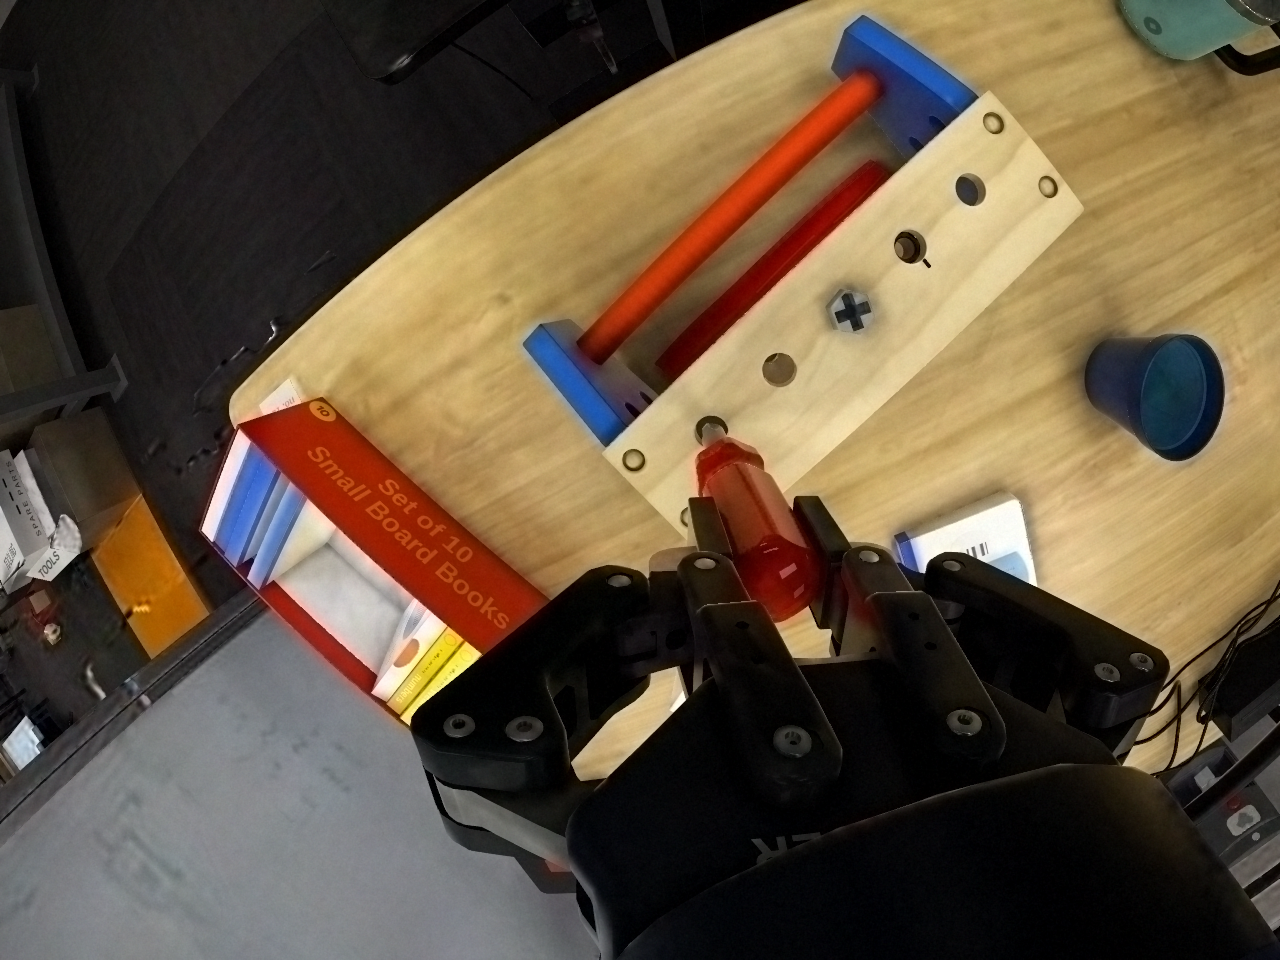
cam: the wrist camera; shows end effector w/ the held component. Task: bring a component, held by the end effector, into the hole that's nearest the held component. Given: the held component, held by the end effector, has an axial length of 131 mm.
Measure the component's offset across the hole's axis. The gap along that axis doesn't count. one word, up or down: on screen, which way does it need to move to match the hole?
down
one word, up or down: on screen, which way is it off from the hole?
up
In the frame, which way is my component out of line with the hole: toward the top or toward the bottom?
top
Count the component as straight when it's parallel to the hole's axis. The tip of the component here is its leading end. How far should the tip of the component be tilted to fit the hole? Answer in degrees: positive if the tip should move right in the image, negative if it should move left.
+10°
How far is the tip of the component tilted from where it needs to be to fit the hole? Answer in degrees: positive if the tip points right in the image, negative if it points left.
-10°
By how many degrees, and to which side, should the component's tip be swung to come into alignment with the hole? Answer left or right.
10 degrees, right
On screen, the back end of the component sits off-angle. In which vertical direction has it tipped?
Down
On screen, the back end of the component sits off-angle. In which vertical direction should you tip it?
Up
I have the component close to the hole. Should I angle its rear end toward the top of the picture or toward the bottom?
Top
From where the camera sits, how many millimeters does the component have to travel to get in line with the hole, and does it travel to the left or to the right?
1.0 mm, to the right
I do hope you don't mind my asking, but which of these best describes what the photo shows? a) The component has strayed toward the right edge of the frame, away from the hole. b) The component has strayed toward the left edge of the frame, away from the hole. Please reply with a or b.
b
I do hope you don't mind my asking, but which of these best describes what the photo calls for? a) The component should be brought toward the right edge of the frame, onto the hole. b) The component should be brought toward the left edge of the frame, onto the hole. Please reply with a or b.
a
